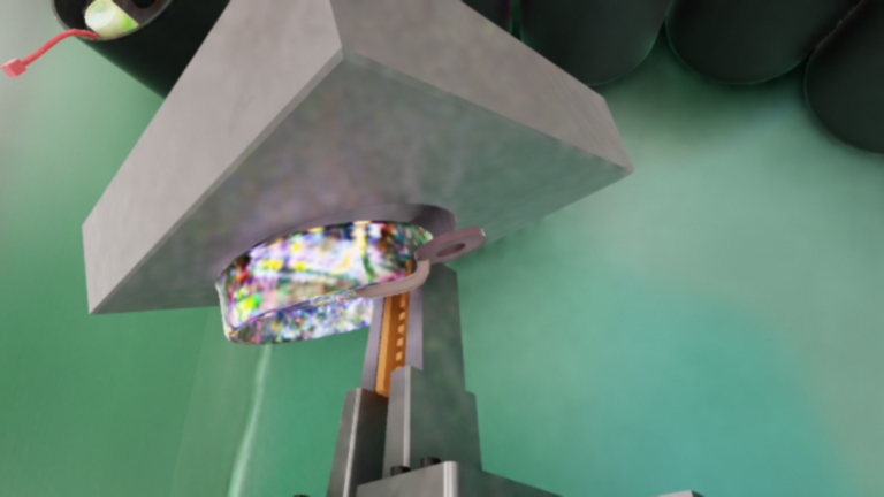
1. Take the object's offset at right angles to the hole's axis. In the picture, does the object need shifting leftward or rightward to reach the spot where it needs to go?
It needs shifting rightward.
